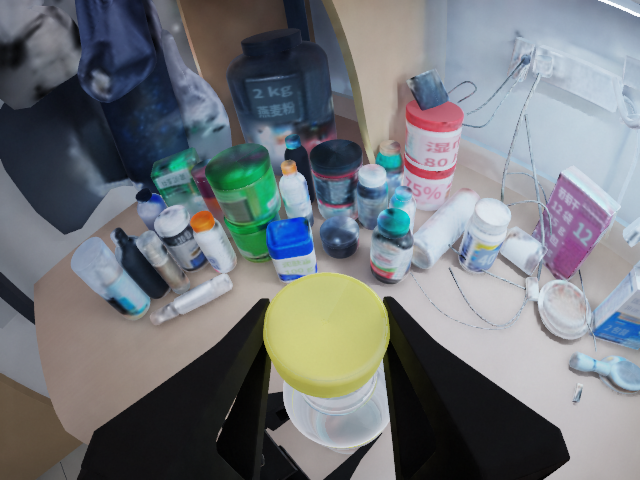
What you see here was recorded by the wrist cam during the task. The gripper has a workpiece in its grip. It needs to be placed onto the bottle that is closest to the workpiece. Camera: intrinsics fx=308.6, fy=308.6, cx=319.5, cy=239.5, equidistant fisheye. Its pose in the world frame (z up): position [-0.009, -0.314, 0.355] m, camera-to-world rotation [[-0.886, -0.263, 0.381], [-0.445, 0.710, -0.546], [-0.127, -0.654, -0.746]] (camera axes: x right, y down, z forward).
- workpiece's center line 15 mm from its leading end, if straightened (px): [321, 326]
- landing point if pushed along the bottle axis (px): [333, 366]
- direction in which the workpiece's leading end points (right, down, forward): [0.03, 0.66, 0.75]
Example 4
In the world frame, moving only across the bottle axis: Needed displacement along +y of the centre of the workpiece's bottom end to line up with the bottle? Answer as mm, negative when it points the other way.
-2
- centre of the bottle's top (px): [332, 360]
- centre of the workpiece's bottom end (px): [326, 343]
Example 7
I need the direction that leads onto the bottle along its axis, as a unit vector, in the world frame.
[0.00, 0.00, -1.00]
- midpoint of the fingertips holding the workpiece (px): [326, 310]
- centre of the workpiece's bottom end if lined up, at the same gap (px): [326, 337]
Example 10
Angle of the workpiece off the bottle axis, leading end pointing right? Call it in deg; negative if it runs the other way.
-6
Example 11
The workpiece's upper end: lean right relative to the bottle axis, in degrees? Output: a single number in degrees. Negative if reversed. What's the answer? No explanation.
6
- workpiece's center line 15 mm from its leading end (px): [326, 326]
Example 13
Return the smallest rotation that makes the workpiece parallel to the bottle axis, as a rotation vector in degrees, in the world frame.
[-3, 5, 0]
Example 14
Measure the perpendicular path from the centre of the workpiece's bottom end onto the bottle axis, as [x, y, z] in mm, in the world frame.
[1.4, -2.2, 0.0]
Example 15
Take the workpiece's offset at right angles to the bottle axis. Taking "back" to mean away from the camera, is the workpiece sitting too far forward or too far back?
too far forward
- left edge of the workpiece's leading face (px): [271, 356]
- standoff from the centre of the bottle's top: 28 mm
